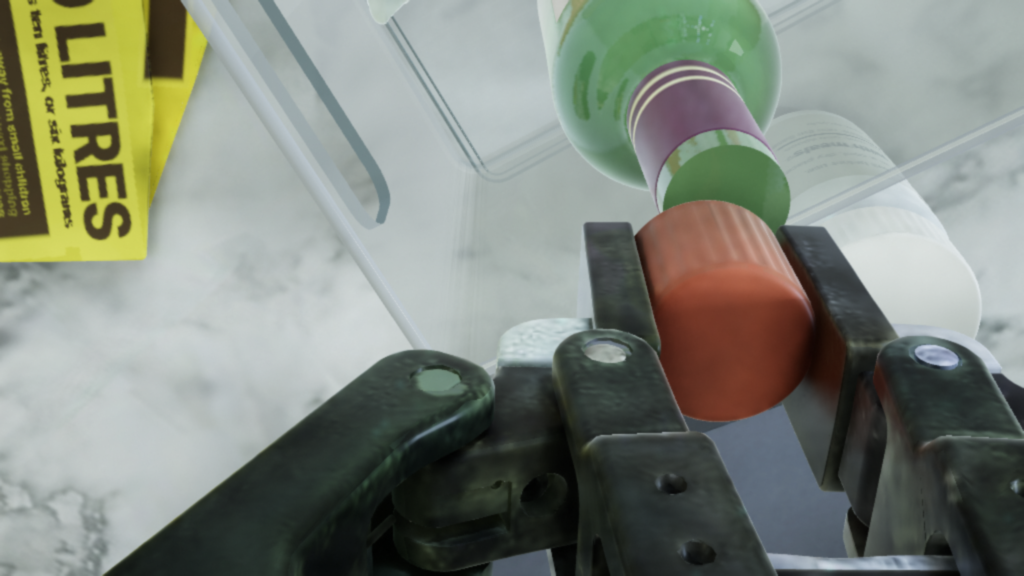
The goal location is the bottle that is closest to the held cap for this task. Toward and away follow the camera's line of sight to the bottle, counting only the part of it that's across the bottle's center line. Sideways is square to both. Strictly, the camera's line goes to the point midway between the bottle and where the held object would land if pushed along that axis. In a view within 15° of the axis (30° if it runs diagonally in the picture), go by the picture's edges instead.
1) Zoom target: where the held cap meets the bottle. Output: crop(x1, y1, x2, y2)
crop(490, 40, 840, 390)
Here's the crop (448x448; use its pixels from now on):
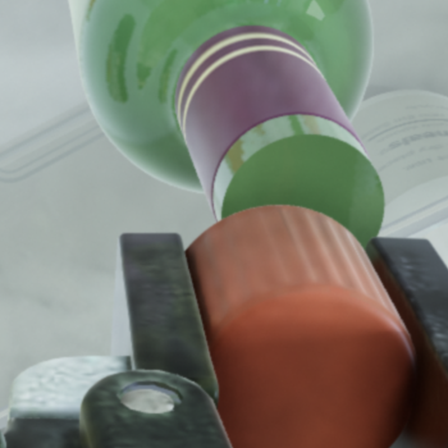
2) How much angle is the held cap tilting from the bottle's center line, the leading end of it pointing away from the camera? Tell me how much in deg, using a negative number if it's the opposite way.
0
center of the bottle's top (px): (302, 212)
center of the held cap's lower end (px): (269, 301)
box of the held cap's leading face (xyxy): [164, 203, 375, 393]
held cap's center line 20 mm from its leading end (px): (300, 386)
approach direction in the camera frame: [-0.01, -0.43, 0.90]
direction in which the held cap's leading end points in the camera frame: [-0.01, -0.44, 0.90]
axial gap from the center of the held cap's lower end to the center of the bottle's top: 20.4 mm
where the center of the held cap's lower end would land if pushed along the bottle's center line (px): (244, 232)
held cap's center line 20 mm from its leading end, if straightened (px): (300, 385)
